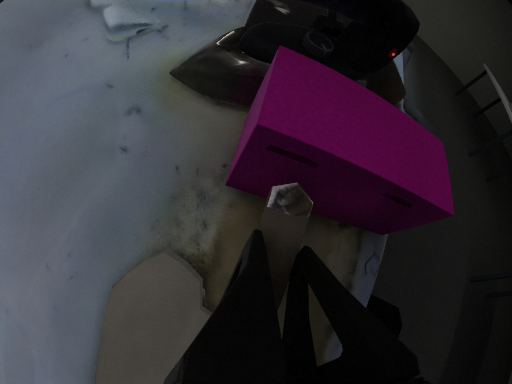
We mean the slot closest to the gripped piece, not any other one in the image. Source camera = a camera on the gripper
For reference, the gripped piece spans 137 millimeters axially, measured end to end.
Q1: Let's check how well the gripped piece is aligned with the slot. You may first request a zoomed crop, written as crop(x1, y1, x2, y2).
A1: crop(180, 100, 360, 280)
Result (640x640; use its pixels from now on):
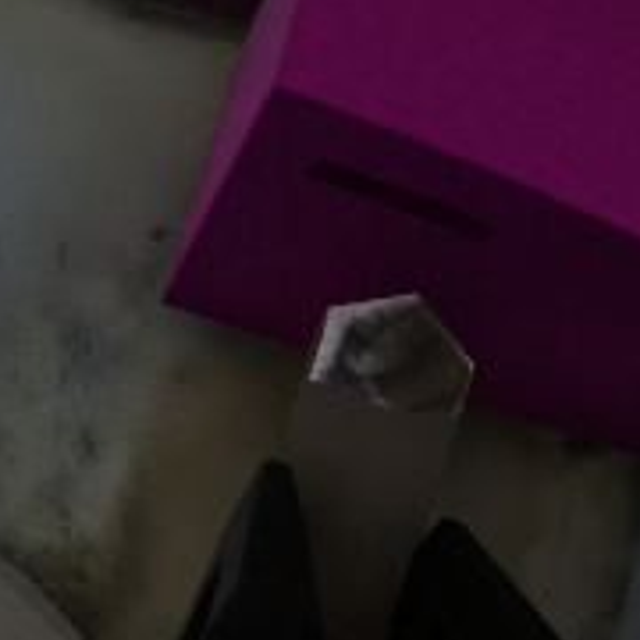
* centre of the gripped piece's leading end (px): (415, 293)
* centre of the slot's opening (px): (406, 200)
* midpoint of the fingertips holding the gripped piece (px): (347, 519)
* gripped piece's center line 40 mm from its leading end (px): (332, 556)
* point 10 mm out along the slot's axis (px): (395, 265)
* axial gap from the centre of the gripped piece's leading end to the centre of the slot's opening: 6 mm
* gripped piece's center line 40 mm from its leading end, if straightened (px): (366, 562)
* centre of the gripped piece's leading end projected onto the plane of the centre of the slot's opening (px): (420, 259)
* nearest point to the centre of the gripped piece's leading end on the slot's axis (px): (399, 237)

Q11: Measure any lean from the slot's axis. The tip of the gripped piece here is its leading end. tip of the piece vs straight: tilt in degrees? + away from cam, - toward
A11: -11°

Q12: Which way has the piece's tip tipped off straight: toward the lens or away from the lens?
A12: Toward the lens, by 11°.

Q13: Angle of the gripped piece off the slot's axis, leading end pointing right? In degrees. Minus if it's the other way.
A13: 7

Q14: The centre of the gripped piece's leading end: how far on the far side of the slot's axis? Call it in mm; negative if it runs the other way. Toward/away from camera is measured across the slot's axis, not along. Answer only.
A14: 16

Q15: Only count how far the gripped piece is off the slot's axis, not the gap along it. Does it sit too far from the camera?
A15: Yes.
